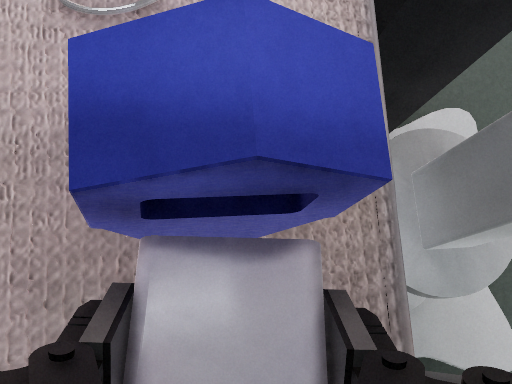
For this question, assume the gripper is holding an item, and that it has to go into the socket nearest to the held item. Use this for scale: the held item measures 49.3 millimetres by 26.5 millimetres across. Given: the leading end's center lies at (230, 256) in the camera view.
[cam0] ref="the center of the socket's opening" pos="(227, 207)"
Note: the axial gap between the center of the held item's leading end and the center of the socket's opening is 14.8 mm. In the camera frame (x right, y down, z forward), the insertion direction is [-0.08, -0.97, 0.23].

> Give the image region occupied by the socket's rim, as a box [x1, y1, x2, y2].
[139, 192, 323, 220]
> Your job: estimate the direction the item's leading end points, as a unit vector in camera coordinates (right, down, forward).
[0.01, -0.88, 0.48]
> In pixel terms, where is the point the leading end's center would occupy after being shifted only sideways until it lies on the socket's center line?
(231, 256)
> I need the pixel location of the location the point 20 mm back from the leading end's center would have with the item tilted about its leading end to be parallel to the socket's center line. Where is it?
(235, 327)
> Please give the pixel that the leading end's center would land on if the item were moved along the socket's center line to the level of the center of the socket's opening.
(227, 205)
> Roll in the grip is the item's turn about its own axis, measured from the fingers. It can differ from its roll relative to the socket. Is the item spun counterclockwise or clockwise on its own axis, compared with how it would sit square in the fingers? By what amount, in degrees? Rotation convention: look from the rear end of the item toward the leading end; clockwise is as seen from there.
1° counterclockwise
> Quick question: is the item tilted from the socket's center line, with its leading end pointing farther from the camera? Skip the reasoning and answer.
Yes
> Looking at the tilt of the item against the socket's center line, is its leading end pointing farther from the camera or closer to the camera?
Farther
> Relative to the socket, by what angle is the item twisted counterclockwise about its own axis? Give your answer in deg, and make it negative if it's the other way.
8
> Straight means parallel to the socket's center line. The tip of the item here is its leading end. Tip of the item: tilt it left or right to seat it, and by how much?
Left by 6°
